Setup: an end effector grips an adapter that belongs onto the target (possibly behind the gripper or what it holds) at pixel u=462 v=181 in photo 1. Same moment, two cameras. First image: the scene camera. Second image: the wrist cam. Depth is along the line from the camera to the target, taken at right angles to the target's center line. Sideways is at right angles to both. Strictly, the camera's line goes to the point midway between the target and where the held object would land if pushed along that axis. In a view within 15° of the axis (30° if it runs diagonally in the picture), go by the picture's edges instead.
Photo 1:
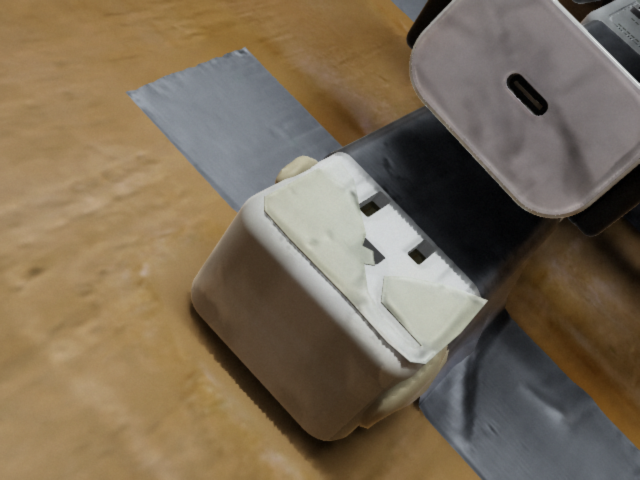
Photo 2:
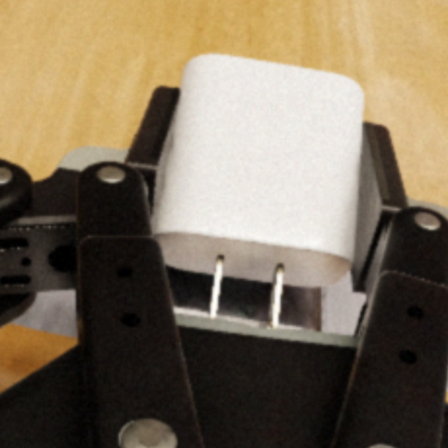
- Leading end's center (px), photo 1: (486, 148)
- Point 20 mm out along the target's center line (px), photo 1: (522, 115)
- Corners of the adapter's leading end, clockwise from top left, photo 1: (402, 82), (451, 92), (554, 203), (533, 222)
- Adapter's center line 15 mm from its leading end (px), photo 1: (544, 95)
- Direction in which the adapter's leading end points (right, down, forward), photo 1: [-0.67, 0.66, 0.35]
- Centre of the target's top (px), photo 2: (243, 237)
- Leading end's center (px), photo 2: (254, 196)
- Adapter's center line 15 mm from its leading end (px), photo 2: (261, 171)
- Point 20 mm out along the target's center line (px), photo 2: (258, 184)
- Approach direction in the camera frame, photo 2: [-0.23, 0.65, 0.73]
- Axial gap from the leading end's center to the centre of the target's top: 11 mm
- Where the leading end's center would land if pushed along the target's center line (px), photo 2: (245, 226)
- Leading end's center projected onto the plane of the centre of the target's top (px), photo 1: (453, 185)
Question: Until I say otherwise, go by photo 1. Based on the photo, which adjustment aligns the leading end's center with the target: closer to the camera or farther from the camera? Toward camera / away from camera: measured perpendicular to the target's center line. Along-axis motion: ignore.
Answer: Farther
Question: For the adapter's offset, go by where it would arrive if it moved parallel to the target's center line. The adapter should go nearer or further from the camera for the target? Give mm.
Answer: Further, 4 mm.
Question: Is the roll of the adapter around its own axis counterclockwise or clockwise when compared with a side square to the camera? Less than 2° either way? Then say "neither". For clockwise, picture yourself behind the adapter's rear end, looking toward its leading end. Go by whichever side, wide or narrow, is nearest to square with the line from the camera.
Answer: Clockwise
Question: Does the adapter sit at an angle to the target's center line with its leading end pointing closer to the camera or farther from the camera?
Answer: Closer
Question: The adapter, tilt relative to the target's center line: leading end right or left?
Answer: Left
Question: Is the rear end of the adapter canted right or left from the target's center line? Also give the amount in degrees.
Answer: 5.2° right
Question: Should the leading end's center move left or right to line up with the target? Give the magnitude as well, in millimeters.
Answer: 1 mm right
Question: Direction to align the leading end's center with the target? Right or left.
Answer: Right
